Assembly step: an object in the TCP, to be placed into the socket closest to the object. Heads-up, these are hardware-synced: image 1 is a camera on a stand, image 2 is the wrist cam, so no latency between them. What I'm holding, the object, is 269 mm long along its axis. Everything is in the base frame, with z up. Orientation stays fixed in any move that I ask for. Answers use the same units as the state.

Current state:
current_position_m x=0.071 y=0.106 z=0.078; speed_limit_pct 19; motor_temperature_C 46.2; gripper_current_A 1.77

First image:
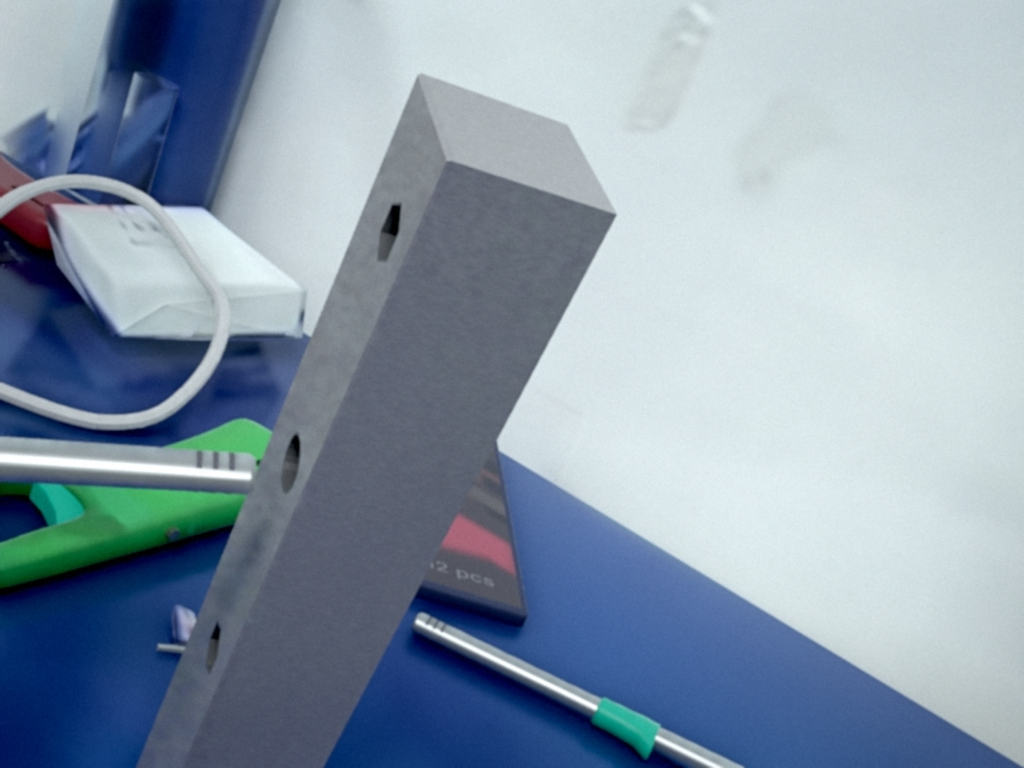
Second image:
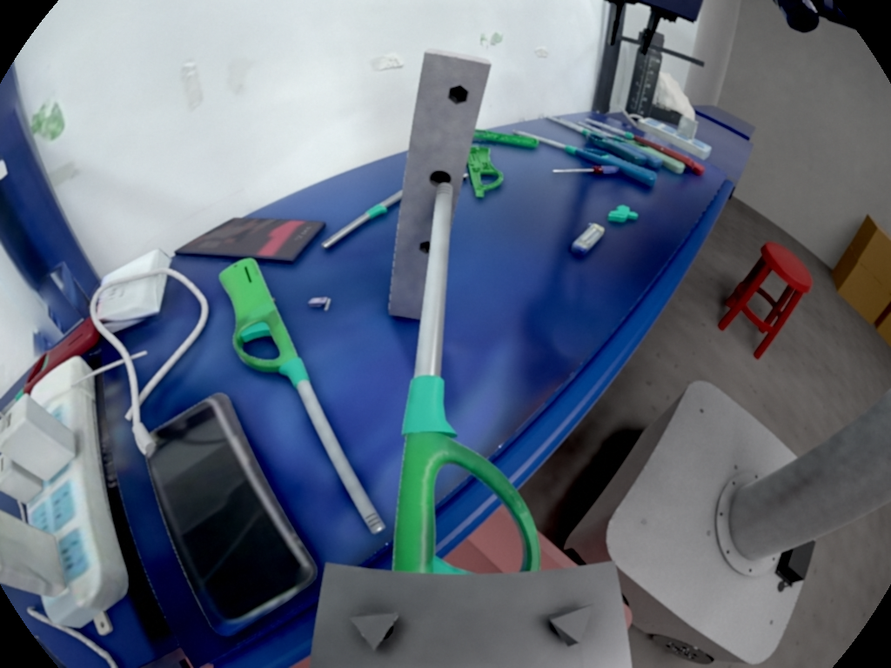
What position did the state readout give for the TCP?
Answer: x=0.071 y=0.106 z=0.078
